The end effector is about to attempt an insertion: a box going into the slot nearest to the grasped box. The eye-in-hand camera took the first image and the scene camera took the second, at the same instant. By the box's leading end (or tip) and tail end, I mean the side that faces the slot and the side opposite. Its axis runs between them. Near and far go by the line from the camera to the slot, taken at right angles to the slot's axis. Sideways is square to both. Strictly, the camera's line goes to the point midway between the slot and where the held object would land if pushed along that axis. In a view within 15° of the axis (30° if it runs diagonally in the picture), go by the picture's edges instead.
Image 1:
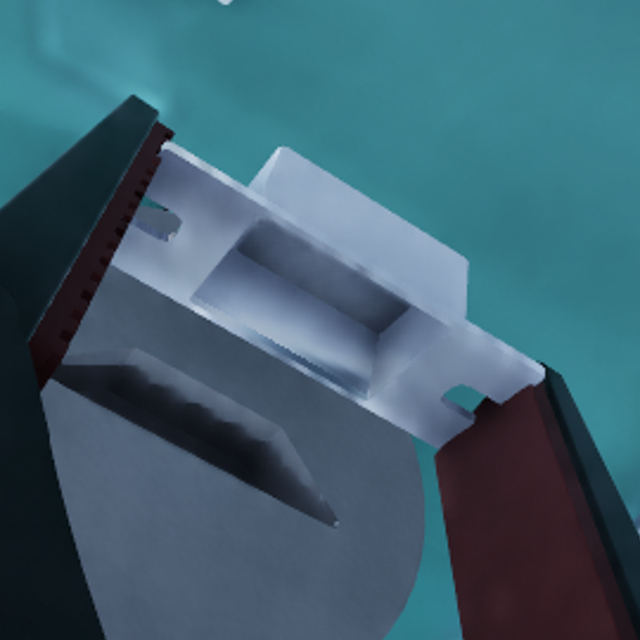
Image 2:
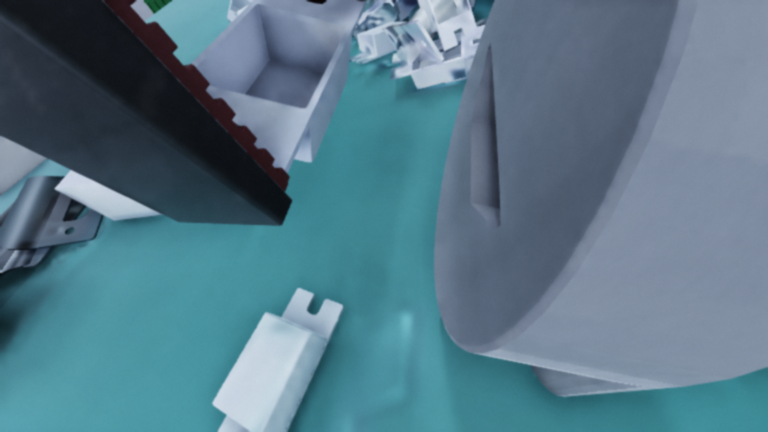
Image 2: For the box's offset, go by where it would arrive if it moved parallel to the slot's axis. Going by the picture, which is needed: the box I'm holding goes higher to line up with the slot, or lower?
lower

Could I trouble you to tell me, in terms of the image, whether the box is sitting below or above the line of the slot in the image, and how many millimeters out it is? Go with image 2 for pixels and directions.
Above, 3.6 mm

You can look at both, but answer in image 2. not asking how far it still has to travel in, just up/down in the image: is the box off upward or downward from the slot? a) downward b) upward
b

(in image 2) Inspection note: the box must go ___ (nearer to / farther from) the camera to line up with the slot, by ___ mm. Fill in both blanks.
Farther from, 6.1 mm
